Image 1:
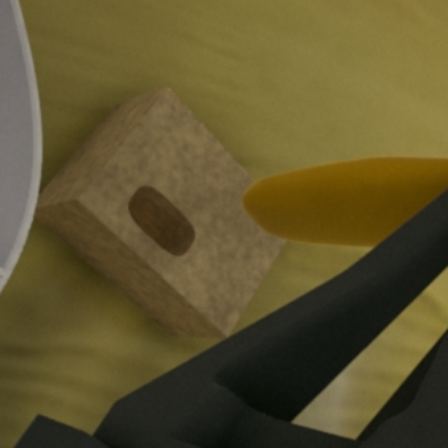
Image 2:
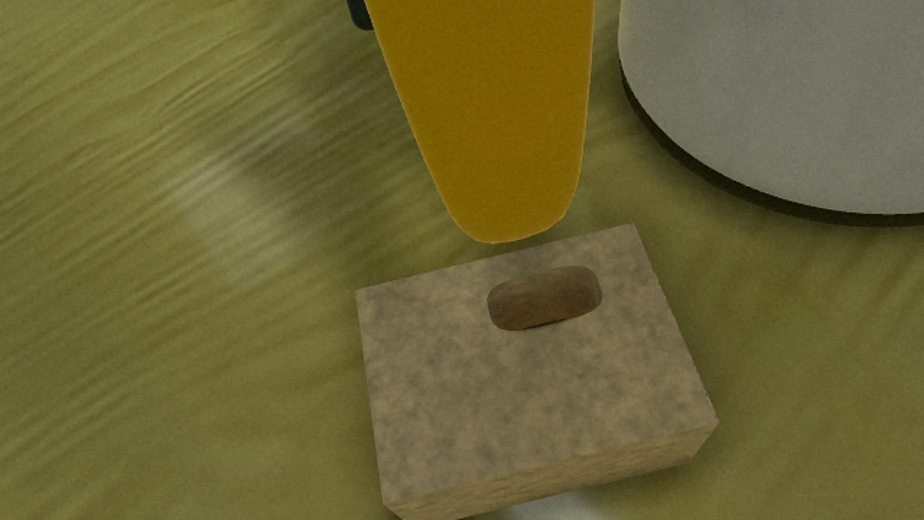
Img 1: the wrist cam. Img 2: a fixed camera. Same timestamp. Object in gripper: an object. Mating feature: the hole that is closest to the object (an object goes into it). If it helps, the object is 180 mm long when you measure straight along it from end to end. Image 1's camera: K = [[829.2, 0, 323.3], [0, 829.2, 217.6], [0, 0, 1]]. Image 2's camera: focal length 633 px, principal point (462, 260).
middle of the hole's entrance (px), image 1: (162, 221)
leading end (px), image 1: (255, 211)
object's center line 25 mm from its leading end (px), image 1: (322, 207)
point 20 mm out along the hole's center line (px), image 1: (204, 215)
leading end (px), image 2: (516, 228)
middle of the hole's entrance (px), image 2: (544, 297)
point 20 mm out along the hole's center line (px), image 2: (542, 243)
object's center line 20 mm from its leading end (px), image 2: (502, 134)
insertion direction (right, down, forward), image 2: [0.12, 0.51, 0.85]
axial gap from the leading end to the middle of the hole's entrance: 32.7 mm
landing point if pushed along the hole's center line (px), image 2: (525, 322)
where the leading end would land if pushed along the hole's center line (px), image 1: (182, 221)
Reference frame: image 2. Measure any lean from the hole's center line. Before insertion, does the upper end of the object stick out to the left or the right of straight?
left
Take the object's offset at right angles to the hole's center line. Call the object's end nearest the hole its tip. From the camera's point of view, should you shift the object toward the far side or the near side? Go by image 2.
The far side
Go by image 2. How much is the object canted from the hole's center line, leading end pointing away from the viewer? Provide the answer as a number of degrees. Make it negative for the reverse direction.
-2.2
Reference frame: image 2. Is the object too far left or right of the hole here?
left
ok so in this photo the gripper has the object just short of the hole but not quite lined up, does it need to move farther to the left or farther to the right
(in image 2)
farther to the right
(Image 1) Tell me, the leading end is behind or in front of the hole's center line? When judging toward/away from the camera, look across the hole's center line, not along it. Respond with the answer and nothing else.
behind
